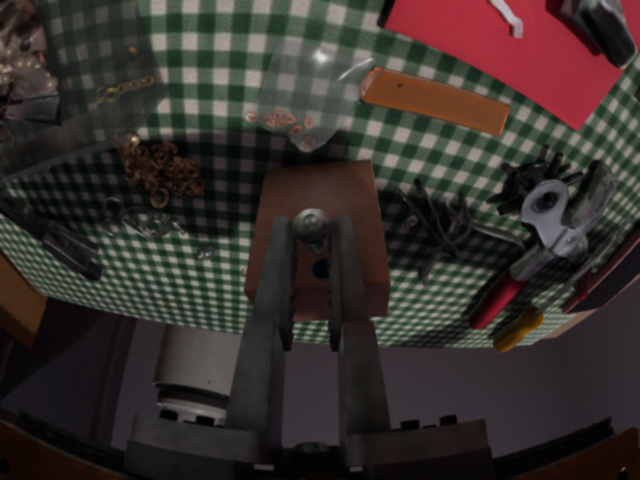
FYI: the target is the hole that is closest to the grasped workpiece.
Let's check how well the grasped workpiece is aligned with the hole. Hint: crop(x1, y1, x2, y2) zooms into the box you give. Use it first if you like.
crop(250, 180, 380, 310)
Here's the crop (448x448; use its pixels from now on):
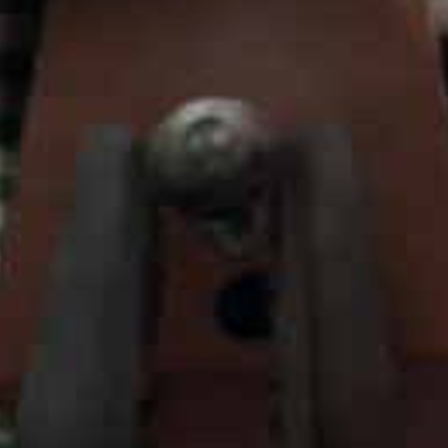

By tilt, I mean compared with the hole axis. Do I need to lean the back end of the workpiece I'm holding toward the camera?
No.

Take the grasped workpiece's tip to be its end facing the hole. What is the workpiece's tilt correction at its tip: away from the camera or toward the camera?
The tip needs 9° toward the camera.

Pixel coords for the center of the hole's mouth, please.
(253, 306)

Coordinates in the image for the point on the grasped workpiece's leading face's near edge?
(238, 252)

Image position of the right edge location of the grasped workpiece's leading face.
(263, 217)

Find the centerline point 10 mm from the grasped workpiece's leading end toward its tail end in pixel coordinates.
(217, 172)

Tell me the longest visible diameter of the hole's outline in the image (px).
74

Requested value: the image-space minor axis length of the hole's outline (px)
60

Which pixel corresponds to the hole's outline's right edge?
(289, 298)

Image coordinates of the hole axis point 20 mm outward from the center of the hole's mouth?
(227, 190)

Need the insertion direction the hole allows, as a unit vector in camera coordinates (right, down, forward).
[0.13, 0.62, 0.77]

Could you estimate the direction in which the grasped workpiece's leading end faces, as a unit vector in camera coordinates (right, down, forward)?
[0.13, 0.49, 0.86]

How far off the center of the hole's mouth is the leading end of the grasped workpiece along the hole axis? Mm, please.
14.8 mm

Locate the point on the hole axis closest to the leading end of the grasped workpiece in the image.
(235, 223)

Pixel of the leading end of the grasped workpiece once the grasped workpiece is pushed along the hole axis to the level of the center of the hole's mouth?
(251, 307)
